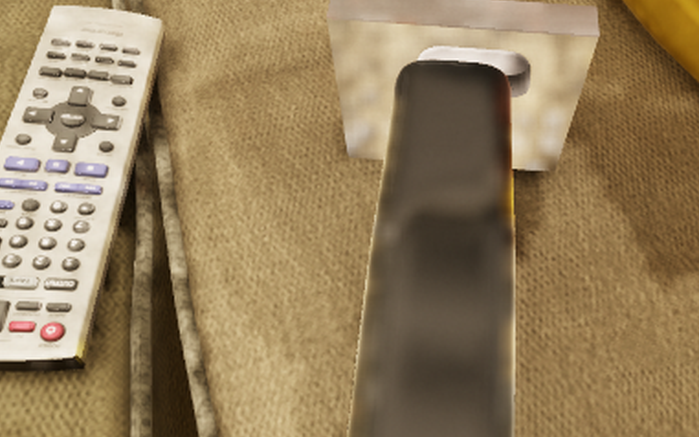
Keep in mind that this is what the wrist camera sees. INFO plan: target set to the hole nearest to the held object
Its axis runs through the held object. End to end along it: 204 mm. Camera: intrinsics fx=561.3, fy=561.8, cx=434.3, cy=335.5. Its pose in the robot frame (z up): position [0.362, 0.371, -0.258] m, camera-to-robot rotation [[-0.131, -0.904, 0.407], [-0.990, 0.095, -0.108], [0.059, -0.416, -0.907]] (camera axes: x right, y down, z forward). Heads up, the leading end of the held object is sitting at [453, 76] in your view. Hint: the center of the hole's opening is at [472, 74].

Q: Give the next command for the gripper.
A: Tilt the held object's tail end 4° closer to the camera, pivoting on its leading end. Move the held object 0.007 m right and 0.003 m farther from the camera. Then slide it straight in.
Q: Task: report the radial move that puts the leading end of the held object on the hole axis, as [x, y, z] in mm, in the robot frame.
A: [-1.4, -7.1, -2.7]
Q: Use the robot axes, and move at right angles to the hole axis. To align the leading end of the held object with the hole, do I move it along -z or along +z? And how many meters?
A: -z, 0.003 m
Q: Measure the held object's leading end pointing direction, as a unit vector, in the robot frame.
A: [0.98, -0.19, 0.07]
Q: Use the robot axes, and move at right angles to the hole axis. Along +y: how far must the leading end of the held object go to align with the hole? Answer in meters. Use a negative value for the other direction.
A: -0.007
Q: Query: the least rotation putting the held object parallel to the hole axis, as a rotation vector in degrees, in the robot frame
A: [1, 4, 0]
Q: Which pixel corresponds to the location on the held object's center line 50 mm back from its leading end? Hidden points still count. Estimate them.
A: [446, 190]
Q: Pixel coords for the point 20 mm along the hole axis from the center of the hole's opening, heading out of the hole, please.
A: [471, 113]
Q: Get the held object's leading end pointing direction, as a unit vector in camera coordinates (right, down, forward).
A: [0.06, -0.93, 0.35]
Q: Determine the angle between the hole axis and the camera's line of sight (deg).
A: 40°
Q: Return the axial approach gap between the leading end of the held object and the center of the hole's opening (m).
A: 0.005 m
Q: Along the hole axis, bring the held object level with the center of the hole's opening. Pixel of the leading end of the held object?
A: [454, 66]
